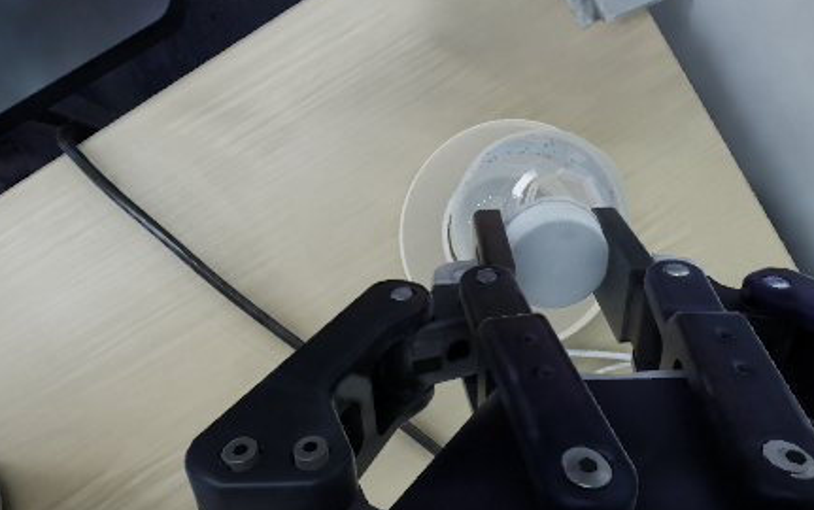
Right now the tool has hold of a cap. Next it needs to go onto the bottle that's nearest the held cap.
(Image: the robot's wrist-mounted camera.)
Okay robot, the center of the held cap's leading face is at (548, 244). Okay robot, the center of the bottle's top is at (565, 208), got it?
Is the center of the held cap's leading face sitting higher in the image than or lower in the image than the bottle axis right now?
Lower

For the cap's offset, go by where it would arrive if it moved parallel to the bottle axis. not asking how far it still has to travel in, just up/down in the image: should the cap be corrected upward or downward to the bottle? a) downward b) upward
b

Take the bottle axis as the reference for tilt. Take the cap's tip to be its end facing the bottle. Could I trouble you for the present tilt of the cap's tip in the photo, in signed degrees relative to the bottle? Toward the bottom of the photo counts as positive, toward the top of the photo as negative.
-28°

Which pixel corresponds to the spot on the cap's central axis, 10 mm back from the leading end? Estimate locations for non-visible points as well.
(555, 262)

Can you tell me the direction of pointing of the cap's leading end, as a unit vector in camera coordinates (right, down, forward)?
[-0.02, -0.53, 0.85]

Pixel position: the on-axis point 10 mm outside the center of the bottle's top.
(572, 205)

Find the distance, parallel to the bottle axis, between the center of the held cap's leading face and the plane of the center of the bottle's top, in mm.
Can't tell exactly from nearly end-on: probably 8 to 27 mm. A look from the side would settle it.

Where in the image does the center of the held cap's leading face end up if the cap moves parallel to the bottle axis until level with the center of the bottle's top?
(540, 244)
